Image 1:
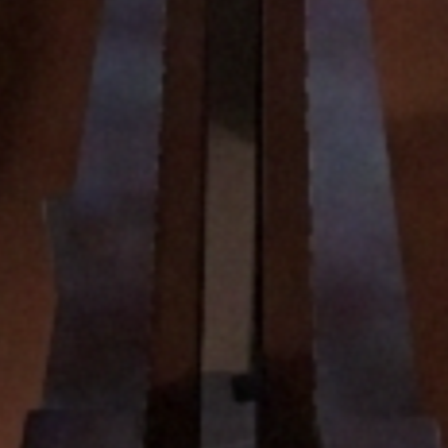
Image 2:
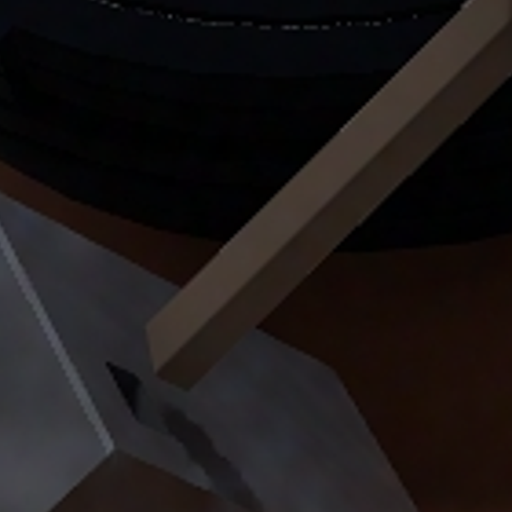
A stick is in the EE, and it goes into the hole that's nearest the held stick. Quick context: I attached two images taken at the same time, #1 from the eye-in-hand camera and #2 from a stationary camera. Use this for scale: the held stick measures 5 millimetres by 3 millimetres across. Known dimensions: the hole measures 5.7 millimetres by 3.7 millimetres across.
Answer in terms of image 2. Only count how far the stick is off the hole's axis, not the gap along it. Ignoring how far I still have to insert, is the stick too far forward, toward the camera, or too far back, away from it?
It's too far back.
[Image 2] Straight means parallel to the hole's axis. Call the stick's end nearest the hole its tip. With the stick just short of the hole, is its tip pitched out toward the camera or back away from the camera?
Back away from the camera
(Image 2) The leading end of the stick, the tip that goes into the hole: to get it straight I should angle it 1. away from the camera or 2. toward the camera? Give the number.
2
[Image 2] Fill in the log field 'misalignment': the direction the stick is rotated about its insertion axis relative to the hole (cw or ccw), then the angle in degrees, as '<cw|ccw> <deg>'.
cw 13
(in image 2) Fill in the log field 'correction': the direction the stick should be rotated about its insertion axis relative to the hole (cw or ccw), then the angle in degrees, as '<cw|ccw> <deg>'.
ccw 13
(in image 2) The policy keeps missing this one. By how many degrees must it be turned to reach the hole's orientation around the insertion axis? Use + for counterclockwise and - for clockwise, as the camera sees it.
13°
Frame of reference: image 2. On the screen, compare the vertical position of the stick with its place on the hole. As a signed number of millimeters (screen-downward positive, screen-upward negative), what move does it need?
+0.6 mm
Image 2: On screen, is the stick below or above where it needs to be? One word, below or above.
above
